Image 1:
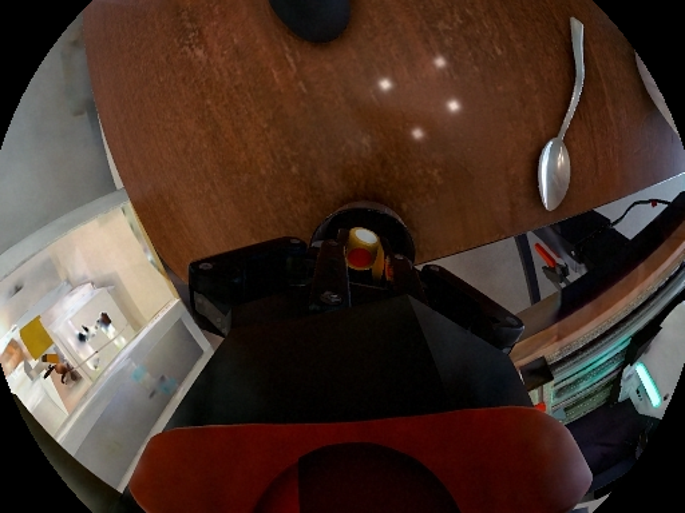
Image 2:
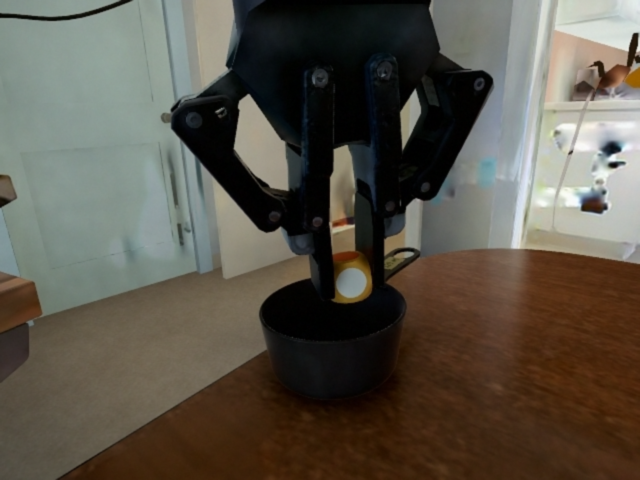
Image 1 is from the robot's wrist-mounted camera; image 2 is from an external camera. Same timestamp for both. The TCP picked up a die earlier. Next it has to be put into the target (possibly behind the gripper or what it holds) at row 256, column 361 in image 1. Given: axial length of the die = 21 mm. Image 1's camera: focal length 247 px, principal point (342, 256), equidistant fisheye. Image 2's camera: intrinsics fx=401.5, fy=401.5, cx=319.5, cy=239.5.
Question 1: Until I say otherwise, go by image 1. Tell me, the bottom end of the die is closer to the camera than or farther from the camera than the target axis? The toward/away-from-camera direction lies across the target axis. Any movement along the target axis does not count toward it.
closer
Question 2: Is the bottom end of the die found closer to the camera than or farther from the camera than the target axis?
closer
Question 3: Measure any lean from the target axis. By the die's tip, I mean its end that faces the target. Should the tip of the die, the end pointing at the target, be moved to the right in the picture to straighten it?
Yes
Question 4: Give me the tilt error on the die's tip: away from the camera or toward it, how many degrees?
Toward the camera, 5°
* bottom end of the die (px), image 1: (361, 240)
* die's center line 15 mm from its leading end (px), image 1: (360, 252)
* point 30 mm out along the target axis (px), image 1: (356, 277)
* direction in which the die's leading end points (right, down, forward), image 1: [0.10, -0.56, 0.82]
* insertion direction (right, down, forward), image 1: [0.17, -0.47, 0.86]
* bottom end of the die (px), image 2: (349, 295)
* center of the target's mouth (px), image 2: (332, 304)
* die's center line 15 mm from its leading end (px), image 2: (346, 268)
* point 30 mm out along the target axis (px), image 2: (330, 255)
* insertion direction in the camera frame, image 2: [0.03, 0.95, 0.30]
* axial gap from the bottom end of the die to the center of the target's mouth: 14 mm
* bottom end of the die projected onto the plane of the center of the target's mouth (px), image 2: (350, 320)
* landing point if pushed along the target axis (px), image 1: (363, 232)
